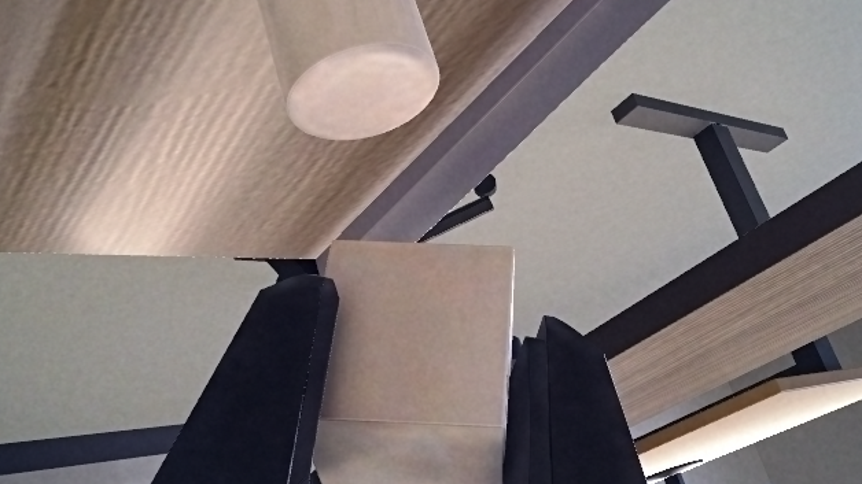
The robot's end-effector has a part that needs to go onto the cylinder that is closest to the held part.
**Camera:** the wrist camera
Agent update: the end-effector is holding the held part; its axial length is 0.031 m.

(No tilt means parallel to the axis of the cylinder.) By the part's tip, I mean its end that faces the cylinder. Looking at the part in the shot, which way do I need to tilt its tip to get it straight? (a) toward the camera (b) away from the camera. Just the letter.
a
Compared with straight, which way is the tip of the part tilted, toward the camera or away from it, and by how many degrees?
Away from the camera, 17°
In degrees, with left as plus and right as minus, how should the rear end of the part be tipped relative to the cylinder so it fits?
-20°
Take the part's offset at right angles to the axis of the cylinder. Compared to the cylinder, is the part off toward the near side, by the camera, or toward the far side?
Toward the near side, 2 mm.
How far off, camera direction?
2 mm too close to the camera.
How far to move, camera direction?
2 mm away from the camera.
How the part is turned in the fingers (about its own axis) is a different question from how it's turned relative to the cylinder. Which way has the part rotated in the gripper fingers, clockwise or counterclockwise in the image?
Counterclockwise
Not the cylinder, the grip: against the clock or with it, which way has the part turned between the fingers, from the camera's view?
against
